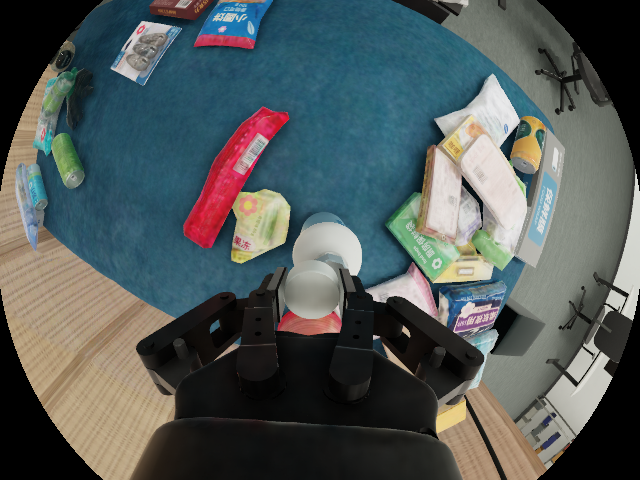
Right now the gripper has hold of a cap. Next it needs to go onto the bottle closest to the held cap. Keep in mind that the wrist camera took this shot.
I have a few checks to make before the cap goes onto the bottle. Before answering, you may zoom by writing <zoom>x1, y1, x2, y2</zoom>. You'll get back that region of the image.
<zoom>240, 220, 360, 340</zoom>
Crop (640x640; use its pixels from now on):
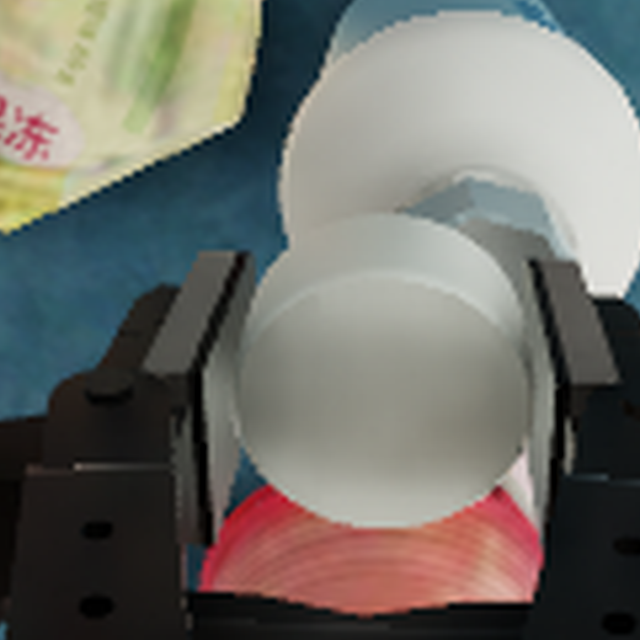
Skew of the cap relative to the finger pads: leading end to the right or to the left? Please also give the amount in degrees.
Left, 1 degree
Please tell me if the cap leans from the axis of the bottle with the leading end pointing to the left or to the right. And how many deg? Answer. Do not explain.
0 degrees
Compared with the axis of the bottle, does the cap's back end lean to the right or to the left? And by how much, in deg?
0 degrees
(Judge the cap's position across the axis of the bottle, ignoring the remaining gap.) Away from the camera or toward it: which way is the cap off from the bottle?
toward
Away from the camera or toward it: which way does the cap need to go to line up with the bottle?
away
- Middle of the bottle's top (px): (484, 305)
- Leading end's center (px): (385, 343)
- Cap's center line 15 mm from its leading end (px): (383, 402)
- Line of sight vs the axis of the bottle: 25 degrees
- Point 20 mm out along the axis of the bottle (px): (494, 369)
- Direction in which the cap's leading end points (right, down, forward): [-0.02, -0.28, 0.96]
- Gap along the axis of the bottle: 19.0 mm
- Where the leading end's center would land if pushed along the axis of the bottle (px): (386, 285)
